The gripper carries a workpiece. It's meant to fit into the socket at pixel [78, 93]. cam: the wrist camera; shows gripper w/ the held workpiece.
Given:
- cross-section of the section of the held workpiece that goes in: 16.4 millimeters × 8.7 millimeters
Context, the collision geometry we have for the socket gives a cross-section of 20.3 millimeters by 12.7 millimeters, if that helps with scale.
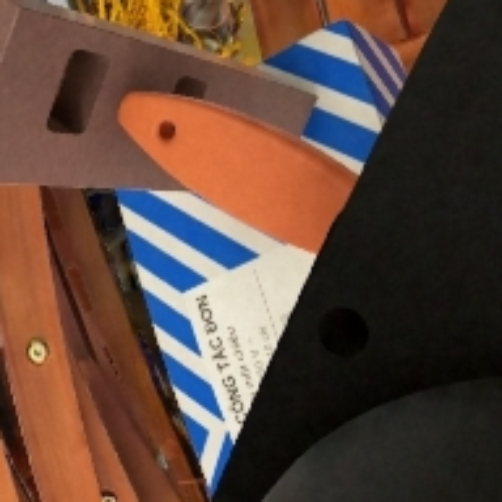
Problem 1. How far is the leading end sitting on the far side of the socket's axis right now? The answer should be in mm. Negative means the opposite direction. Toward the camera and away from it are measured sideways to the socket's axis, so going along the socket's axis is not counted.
13.7
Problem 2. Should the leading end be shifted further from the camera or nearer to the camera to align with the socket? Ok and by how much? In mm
nearer, 13.7 mm
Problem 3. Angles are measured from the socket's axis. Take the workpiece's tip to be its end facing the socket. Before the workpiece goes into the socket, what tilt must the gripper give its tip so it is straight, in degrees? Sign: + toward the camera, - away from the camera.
-15°
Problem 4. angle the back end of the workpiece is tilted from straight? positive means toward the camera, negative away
-15°
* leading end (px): [126, 104]
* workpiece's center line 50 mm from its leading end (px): [296, 193]
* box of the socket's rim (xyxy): [43, 47, 112, 135]
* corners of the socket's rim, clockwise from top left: [72, 47], [112, 57], [83, 135], [43, 131]
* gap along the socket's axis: 2.7 mm
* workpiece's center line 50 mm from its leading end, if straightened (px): [273, 188]
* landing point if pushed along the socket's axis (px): [119, 101]
